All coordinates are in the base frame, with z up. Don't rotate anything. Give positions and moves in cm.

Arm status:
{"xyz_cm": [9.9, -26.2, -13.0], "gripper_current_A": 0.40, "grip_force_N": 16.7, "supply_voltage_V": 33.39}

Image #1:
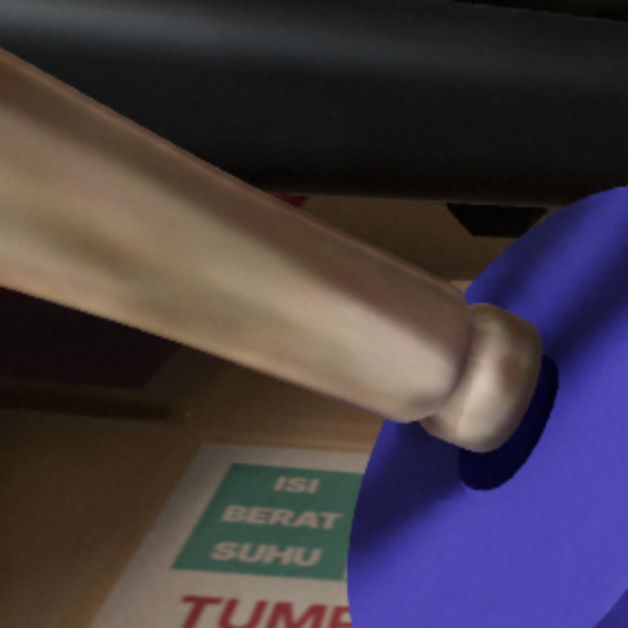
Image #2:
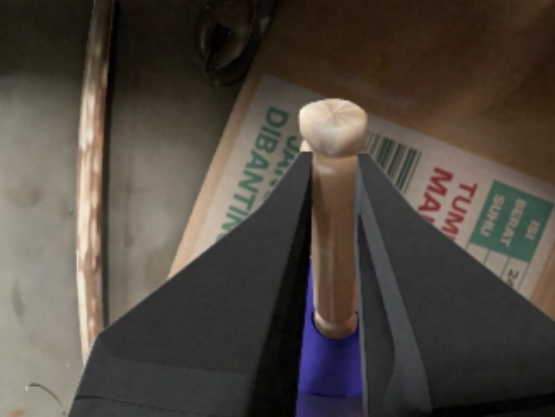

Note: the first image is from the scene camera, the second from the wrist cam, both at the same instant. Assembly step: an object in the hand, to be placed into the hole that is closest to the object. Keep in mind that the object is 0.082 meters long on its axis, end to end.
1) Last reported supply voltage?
33.39 V
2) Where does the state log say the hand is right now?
[9.9, -26.2, -13.0]
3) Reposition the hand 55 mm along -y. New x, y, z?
[9.9, -31.7, -13.0]
